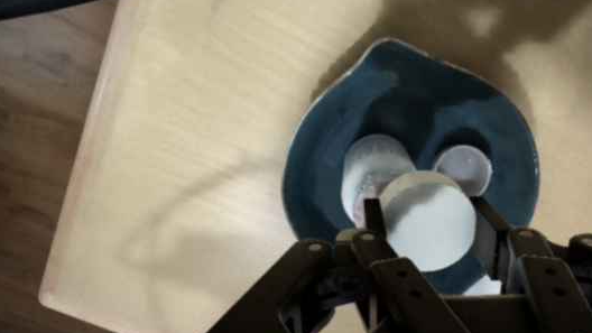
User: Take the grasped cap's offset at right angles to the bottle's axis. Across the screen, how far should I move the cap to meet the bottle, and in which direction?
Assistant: 16.7 mm to the left
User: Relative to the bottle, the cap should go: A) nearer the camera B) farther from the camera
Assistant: B
